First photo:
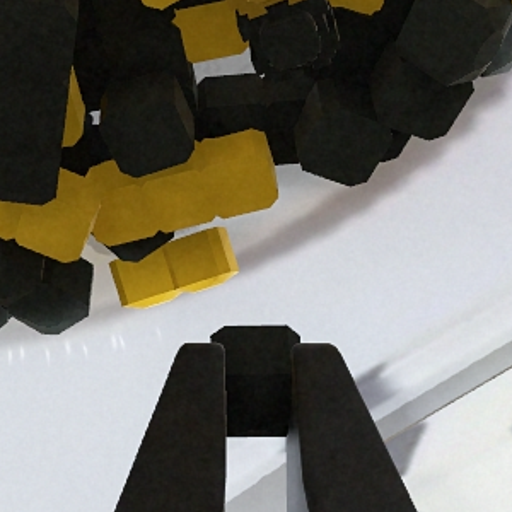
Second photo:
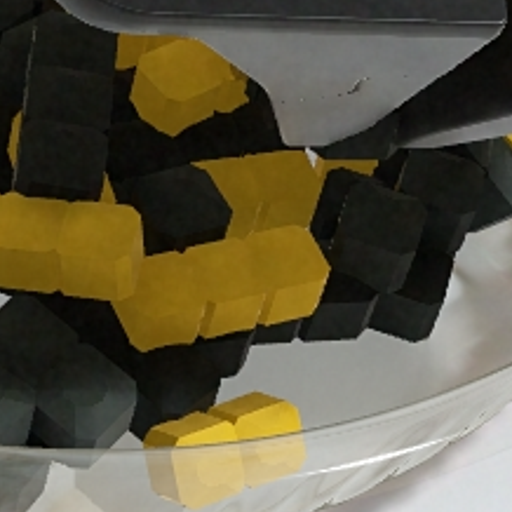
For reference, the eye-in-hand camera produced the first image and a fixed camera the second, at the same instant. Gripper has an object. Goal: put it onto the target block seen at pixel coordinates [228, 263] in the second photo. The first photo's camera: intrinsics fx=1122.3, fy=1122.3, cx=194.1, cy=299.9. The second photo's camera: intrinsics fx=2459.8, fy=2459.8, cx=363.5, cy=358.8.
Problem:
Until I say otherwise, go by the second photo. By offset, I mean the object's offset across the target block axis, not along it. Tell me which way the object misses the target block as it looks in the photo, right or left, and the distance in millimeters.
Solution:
Right, 7 millimeters

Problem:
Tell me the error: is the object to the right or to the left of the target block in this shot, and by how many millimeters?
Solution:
To the right, 7 millimeters

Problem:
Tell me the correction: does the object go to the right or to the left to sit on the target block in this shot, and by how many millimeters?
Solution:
To the left, 7 millimeters
